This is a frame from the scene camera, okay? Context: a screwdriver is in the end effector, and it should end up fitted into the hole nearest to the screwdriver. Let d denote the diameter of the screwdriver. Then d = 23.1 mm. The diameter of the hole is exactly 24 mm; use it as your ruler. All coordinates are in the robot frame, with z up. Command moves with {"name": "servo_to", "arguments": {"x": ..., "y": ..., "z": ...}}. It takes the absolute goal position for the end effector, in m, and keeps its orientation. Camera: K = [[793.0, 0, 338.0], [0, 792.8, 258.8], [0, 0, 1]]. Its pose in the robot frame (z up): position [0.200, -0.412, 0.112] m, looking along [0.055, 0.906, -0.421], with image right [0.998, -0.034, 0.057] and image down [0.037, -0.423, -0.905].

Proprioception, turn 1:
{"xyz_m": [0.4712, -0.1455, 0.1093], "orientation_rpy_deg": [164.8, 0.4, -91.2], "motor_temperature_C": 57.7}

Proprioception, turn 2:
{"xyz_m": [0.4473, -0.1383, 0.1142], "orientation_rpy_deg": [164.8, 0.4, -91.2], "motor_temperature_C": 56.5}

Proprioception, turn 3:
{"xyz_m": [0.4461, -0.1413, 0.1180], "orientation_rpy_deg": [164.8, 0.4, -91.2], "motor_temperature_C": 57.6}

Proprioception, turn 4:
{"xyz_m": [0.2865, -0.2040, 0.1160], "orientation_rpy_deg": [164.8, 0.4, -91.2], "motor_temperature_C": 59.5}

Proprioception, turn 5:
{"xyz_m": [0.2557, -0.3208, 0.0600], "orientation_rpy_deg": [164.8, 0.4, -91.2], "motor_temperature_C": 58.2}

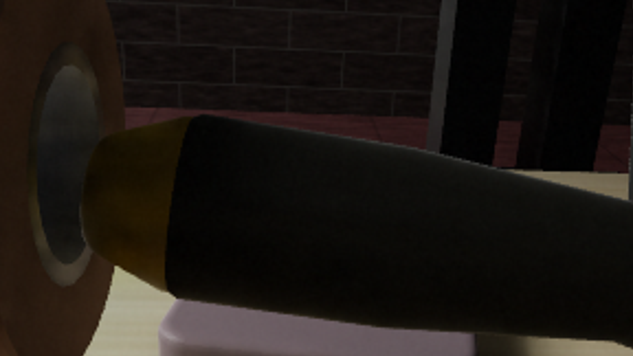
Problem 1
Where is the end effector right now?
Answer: [0.2557, -0.3208, 0.0600]
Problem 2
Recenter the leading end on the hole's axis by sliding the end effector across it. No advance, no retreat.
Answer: {"name": "servo_to", "arguments": {"x": 0.2557, "y": -0.3205, "z": 0.0629}}
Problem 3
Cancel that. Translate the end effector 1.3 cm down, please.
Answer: {"name": "servo_to", "arguments": {"x": 0.2557, "y": -0.3208, "z": 0.0470}}
